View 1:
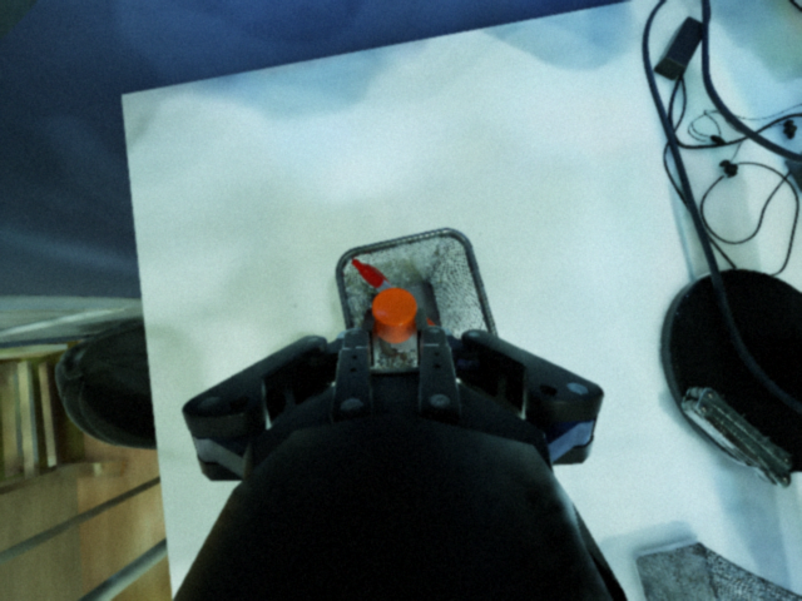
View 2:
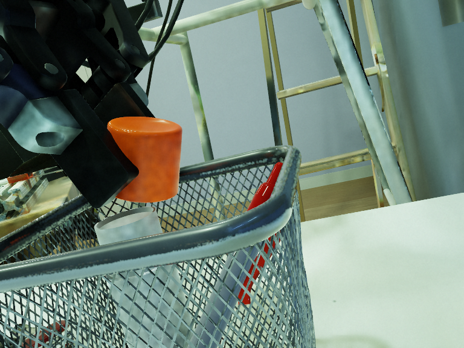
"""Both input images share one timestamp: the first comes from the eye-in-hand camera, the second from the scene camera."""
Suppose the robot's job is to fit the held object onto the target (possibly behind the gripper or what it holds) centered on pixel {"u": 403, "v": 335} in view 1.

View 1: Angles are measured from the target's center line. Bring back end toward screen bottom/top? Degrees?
Toward screen bottom, 21.9°
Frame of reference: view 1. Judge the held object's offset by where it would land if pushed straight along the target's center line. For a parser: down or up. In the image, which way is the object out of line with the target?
up
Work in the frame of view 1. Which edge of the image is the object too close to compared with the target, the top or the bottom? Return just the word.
top
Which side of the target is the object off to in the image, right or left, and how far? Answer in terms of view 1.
Left, 6.0 mm
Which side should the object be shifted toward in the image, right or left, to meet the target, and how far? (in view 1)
Right, 6.0 mm
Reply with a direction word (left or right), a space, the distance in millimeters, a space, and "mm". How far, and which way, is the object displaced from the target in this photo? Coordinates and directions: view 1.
left 6.0 mm
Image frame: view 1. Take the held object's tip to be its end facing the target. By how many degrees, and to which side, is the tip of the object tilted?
1.6° to the right
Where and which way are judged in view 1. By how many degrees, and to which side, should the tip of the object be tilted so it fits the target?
1.6° to the left
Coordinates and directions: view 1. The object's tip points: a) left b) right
b
